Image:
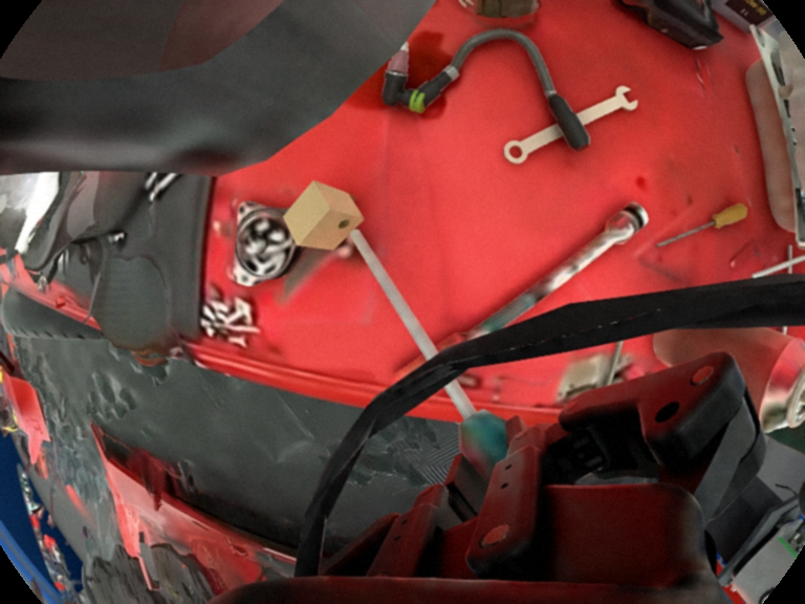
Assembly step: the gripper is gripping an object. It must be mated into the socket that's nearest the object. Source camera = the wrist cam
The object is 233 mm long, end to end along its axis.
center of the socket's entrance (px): [344, 224]
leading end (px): [354, 232]
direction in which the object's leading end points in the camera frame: [-0.47, -0.74, 0.49]
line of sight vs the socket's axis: 59°
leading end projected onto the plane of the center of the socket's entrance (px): [347, 221]
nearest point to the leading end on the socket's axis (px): [350, 234]

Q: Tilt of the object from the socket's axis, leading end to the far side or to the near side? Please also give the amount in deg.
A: far side, 15°
